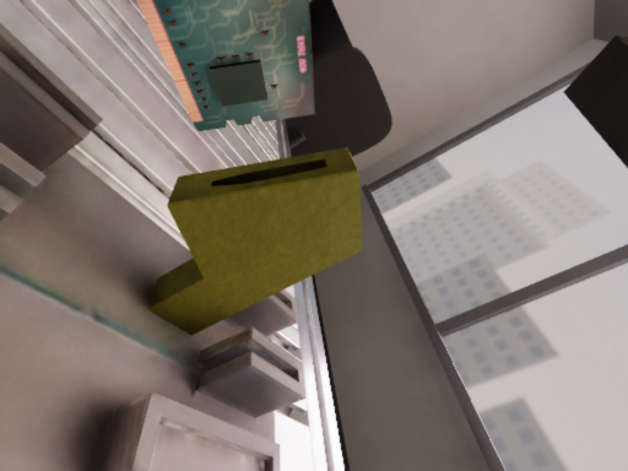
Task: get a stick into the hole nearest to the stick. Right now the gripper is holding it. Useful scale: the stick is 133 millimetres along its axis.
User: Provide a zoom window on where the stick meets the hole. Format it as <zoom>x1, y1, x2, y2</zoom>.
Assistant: <zoom>150, 0, 420, 270</zoom>
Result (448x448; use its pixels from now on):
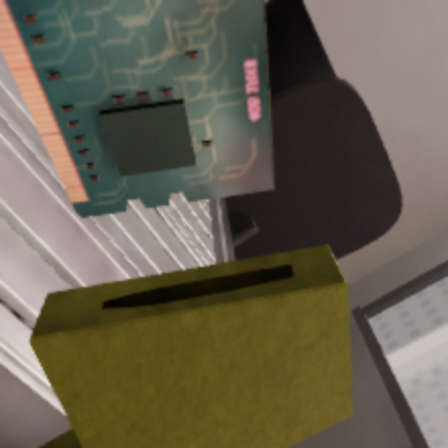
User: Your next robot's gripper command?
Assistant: Swing the stick's back end 19 deg to the far side, pivoting on its leading end. Then guide it straight in.
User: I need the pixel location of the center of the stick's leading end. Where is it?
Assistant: (177, 201)
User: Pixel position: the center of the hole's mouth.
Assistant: (198, 288)
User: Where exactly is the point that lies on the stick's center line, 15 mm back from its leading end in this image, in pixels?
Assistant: (154, 109)
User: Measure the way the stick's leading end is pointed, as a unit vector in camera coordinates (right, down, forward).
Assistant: [0.05, 0.51, 0.86]
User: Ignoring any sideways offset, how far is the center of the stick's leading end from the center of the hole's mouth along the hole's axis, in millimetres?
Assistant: 15.1 mm
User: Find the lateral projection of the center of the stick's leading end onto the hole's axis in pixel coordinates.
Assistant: (178, 202)
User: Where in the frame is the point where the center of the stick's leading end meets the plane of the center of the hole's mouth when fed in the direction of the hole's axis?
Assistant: (197, 286)
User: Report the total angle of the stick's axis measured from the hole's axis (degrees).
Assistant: 19
